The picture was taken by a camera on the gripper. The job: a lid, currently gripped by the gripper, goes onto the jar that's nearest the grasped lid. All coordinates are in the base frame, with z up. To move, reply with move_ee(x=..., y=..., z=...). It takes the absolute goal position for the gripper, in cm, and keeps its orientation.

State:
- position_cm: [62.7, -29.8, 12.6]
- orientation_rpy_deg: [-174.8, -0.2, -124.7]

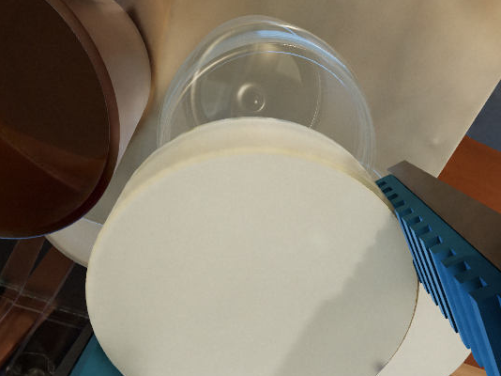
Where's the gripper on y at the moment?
-29.8 cm
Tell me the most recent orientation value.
[-174.8, -0.2, -124.7]
